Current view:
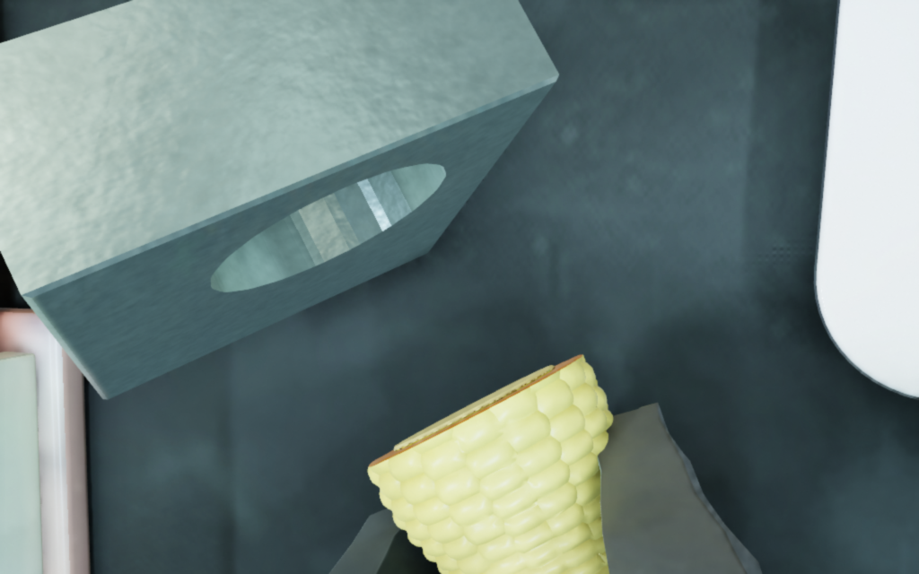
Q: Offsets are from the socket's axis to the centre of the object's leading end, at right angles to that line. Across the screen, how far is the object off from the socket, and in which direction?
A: 7.1 mm to the right
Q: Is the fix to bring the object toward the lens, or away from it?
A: Toward the lens, 2.5 mm.
